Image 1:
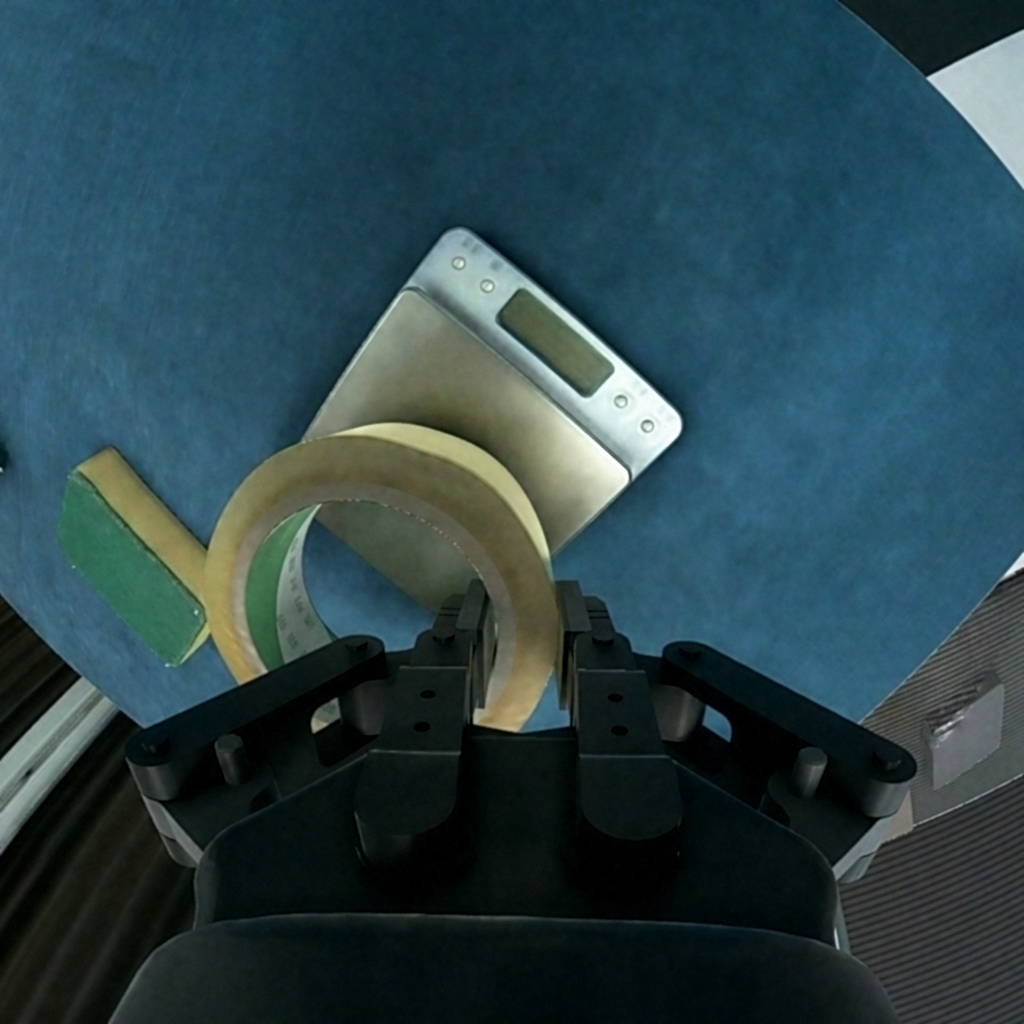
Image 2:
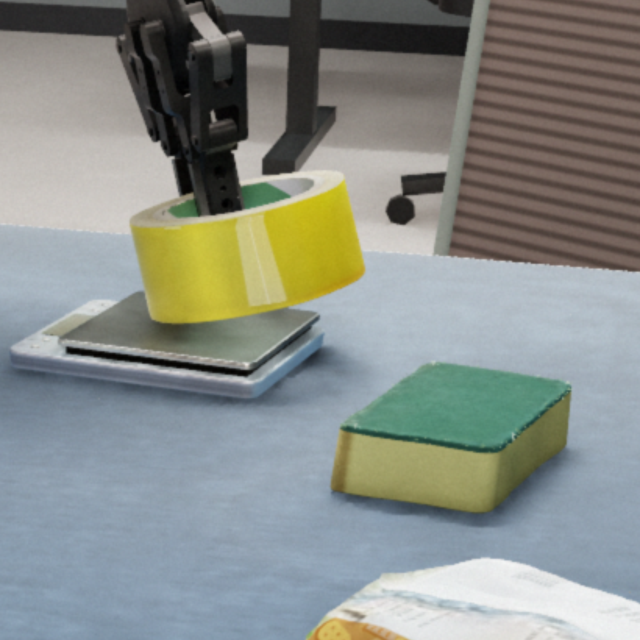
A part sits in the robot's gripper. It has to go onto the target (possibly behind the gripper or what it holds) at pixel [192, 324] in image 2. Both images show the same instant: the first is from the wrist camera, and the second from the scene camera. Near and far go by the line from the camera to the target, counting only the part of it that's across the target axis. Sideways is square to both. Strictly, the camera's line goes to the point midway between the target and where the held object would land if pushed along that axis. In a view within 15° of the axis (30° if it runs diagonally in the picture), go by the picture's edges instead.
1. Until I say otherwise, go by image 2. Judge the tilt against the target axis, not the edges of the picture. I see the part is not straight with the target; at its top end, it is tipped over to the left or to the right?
It is tipped to the left.
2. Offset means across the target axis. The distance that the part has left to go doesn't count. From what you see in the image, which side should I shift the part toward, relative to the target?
The left
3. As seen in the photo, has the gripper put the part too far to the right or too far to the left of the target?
It has put it too far to the right.
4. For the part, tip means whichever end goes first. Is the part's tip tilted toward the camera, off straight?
Yes.
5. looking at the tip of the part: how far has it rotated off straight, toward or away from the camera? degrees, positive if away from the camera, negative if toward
-4°
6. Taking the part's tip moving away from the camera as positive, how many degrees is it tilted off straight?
-4°
